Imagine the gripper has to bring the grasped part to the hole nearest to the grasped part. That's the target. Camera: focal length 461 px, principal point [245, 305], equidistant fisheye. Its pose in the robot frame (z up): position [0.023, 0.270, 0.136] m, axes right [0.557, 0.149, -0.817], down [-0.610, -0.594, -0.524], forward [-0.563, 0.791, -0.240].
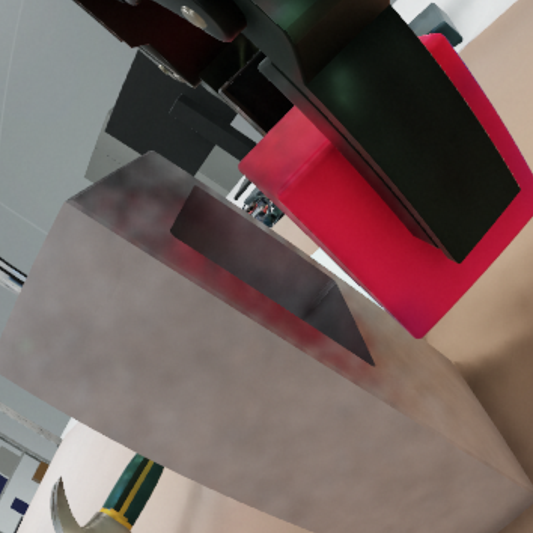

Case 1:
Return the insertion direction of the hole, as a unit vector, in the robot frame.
[-0.97, -0.25, 0.00]
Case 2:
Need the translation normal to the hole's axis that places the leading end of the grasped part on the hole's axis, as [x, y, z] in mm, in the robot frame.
[0.1, -0.5, 7.2]
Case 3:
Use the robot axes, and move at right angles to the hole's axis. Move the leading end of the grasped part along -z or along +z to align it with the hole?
+z
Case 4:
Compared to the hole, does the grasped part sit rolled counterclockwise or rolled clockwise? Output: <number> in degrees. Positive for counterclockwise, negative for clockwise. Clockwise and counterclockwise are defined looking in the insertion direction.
7
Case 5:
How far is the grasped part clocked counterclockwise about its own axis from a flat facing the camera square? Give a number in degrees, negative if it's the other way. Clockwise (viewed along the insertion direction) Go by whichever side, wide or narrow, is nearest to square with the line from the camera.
26
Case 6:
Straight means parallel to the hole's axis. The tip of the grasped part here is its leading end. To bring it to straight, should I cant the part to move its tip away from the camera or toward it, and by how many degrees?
Tip away from the camera, 10°
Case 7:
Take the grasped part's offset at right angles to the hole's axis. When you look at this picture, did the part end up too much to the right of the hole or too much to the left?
right
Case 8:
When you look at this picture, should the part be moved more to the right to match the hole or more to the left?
left
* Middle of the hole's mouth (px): [273, 262]
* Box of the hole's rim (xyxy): [168, 184, 377, 369]
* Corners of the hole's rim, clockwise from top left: [194, 184], [335, 280], [377, 369], [168, 233]
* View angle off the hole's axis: 76°
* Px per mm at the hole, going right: 3.9
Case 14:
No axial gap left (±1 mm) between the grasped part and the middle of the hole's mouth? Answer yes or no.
No
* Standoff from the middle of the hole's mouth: 10.5 mm
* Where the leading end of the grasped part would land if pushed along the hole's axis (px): [295, 277]
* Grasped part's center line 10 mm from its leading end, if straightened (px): [344, 215]
